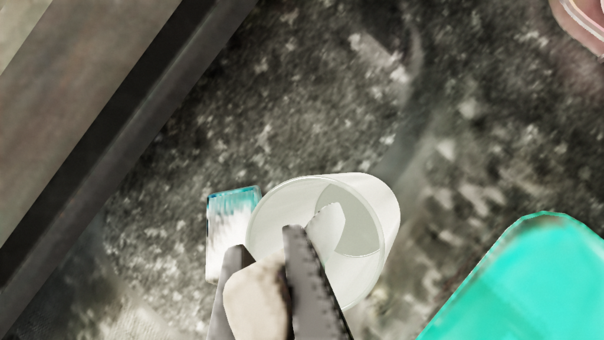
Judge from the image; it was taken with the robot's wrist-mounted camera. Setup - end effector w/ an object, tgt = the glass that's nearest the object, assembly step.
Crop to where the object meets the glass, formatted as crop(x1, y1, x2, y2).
crop(130, 0, 470, 340)
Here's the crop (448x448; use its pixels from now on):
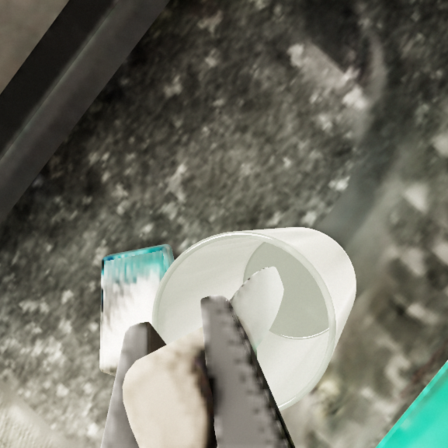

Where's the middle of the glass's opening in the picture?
(241,325)

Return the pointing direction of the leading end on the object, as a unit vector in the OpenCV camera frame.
[0.13, 0.01, 0.99]

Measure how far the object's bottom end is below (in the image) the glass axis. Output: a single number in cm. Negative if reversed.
-1.69

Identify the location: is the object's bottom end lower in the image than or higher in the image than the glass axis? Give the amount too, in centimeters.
1.69 cm higher

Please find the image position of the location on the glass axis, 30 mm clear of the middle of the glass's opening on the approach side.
(220,339)

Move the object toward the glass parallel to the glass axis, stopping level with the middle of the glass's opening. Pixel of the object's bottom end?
(279,278)

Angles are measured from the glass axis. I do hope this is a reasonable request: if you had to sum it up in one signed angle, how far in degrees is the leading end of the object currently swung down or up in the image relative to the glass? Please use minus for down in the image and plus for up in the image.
-2°

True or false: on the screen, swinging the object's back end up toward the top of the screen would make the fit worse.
True

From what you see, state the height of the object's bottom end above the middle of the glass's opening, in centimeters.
0.17

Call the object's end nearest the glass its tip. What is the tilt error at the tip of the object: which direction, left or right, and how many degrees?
Left, 6°

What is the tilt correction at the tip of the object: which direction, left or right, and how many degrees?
Right, 6°

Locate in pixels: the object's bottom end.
(278,279)

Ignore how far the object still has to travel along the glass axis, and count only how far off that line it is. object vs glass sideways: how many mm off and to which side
13.8 mm, right

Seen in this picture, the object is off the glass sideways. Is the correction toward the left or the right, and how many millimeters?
Toward the left, 13.8 mm

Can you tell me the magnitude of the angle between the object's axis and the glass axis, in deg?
6
